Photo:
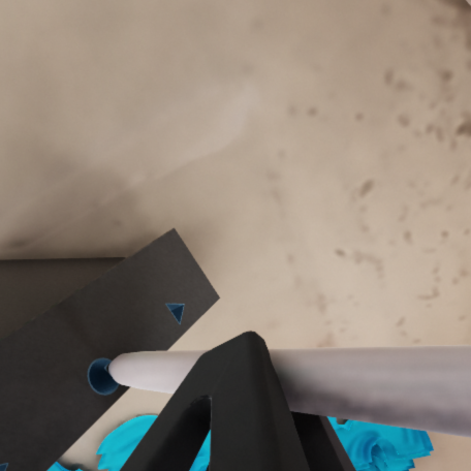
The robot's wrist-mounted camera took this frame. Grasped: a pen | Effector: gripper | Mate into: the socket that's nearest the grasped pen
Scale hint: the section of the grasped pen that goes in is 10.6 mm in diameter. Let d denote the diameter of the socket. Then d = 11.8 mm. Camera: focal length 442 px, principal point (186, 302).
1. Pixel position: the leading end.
(106, 367)
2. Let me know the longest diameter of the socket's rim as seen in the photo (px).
34
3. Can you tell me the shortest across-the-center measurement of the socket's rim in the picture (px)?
29
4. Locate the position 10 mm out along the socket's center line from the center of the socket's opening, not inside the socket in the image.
(120, 369)
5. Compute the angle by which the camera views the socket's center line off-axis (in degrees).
34
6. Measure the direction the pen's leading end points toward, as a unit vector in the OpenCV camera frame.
[-0.52, 0.10, 0.85]
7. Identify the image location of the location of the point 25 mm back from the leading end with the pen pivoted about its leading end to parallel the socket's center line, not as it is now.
(150, 349)
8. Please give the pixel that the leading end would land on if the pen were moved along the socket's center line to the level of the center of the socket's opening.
(103, 368)
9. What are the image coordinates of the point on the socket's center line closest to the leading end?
(107, 375)
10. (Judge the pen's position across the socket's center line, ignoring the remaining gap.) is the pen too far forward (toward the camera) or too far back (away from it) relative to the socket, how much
too far back, 1 mm
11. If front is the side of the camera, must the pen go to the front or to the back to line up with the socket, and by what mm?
To the front, 1 mm.
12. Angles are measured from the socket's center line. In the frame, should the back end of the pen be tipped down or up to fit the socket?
up
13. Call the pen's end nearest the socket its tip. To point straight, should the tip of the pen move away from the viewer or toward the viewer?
toward
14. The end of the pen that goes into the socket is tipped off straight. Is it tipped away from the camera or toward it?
away
